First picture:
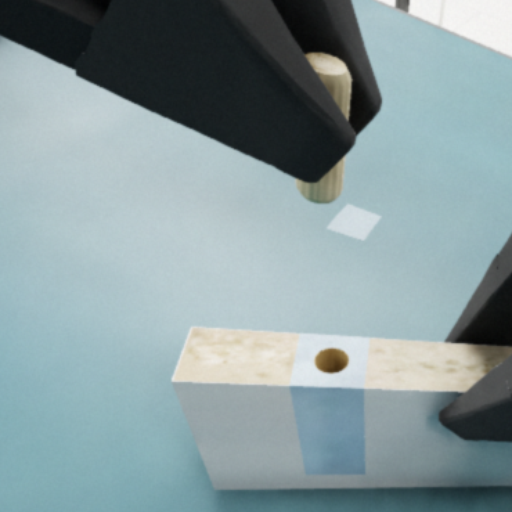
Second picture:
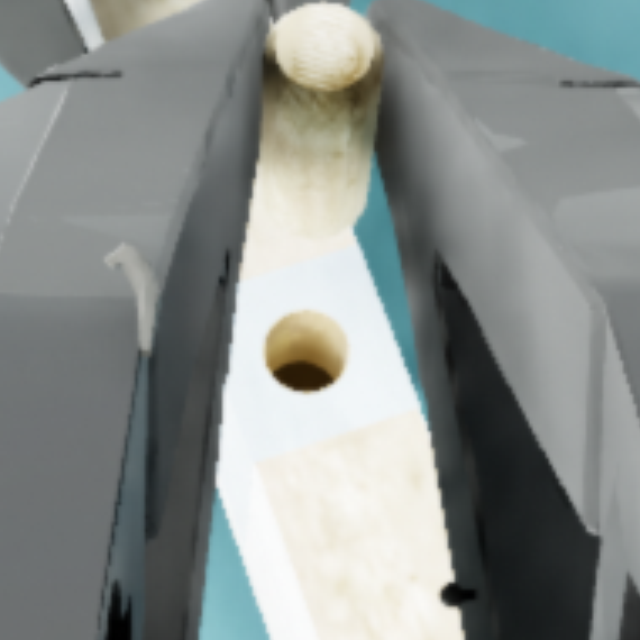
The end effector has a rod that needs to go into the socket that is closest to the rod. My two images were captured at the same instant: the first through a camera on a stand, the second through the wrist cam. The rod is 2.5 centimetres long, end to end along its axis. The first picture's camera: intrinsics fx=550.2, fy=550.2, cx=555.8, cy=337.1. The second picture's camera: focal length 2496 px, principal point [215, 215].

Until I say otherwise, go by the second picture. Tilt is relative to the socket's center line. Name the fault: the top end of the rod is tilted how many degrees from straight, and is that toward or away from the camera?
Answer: 4 degrees away from the camera
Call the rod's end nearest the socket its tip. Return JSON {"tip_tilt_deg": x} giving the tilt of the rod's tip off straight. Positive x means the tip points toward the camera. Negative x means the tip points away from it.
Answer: {"tip_tilt_deg": 4}
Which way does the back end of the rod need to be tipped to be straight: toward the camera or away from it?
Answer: The back end needs to be tipped toward the camera.
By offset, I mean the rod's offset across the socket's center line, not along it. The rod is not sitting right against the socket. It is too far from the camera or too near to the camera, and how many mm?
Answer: Too near to the camera, by 2.4 mm.
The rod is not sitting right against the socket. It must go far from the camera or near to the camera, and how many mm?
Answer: Far from the camera, by 2.4 mm.
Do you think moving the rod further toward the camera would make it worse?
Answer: Yes
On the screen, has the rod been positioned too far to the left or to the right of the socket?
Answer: It has been positioned too far to the left.
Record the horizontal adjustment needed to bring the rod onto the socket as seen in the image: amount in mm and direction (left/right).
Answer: 0.7 mm right
